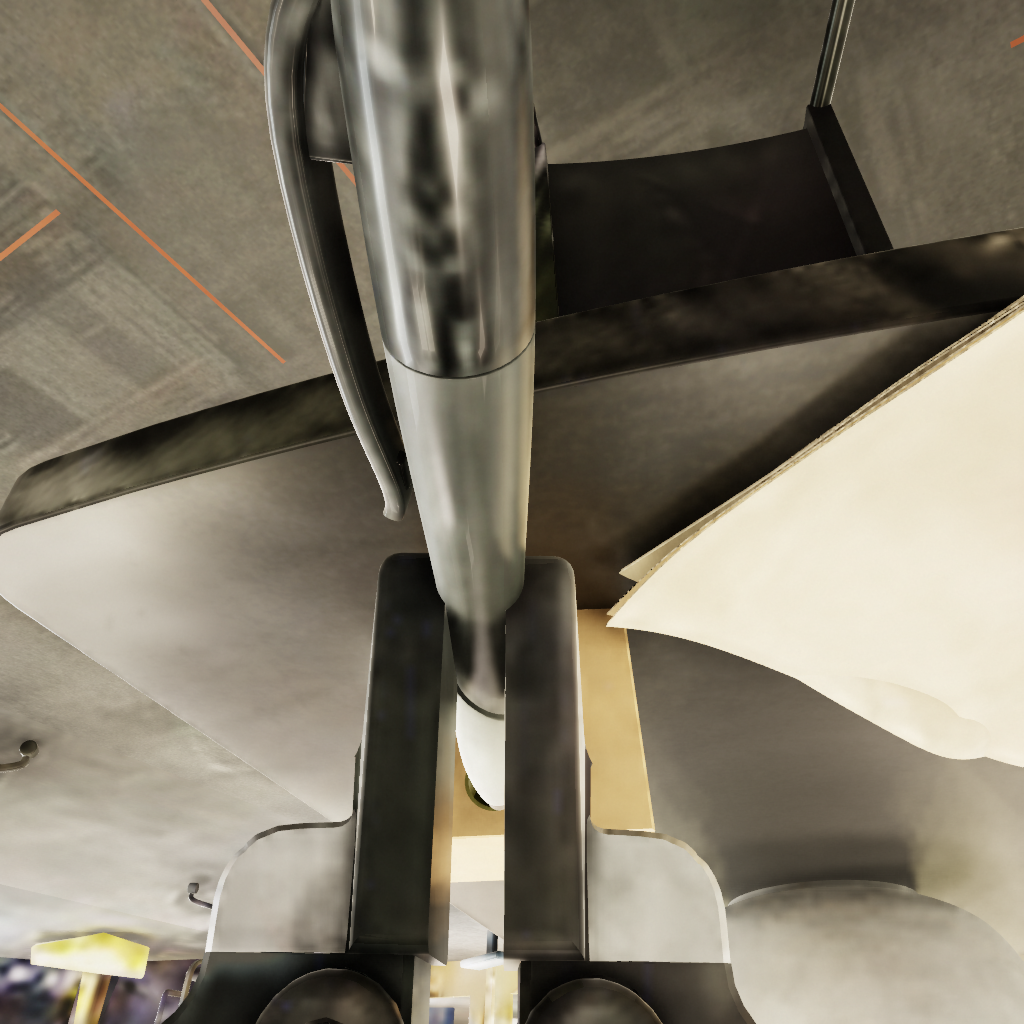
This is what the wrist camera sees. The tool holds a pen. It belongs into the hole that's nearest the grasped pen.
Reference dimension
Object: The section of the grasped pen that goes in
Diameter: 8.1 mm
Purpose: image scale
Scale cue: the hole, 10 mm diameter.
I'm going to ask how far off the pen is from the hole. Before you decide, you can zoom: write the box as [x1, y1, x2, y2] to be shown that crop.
[420, 720, 610, 910]
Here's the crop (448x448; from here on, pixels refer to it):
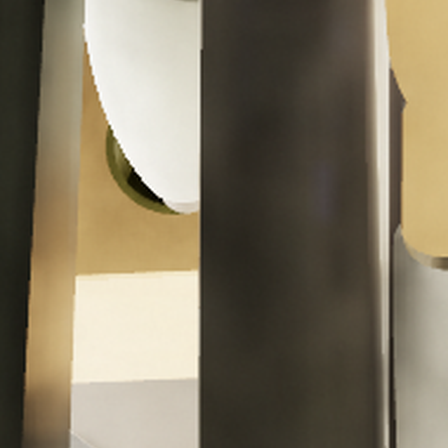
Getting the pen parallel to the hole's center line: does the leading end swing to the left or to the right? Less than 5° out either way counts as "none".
none
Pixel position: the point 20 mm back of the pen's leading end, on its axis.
(179, 105)
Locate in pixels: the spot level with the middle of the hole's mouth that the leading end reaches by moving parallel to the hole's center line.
(188, 213)
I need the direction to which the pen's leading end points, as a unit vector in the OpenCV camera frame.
[0.01, 0.58, 0.82]
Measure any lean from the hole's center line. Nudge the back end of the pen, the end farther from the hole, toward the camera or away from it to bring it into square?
Away from it
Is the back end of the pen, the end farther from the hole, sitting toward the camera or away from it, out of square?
Toward the camera
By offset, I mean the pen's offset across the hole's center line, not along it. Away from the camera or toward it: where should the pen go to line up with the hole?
Away from it
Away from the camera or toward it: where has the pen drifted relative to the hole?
Toward it
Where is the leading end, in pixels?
(186, 187)
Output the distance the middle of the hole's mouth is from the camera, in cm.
16.3 cm
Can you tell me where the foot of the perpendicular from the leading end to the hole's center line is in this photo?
(173, 116)
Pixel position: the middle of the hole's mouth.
(175, 143)
